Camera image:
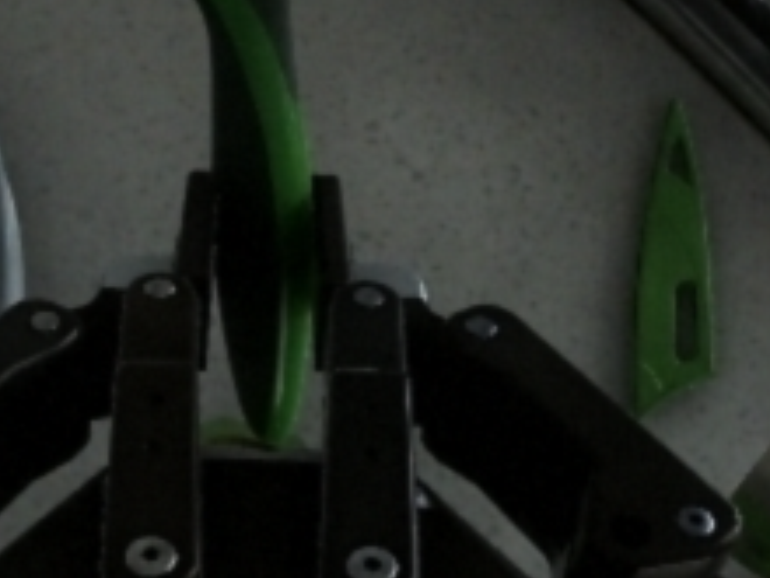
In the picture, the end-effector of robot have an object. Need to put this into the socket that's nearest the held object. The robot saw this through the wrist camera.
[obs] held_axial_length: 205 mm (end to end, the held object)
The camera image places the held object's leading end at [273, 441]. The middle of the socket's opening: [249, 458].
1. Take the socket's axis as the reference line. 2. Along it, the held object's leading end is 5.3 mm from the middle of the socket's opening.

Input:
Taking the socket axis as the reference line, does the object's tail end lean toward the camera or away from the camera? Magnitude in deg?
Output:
Toward, 6 deg
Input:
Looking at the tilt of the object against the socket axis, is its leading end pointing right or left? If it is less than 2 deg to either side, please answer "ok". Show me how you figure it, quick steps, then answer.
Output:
Leading end at [273, 441]
50 mm back along its center line: [260, 236]
If it were straight, that would be at [324, 234]
The difference has a component of 61.4 px left
At about 4.89 px/mm, that's 61.4 / 4.89 = 12.6 mm
Its tail end leans asin(12.6 / 50) = 15° that way, so its leading end points right
=> Right
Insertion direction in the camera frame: [-0.21, 0.96, 0.16]
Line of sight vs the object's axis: 56 deg
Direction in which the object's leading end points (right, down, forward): [0.05, 0.97, 0.24]
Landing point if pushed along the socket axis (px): [268, 461]
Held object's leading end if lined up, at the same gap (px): [254, 438]
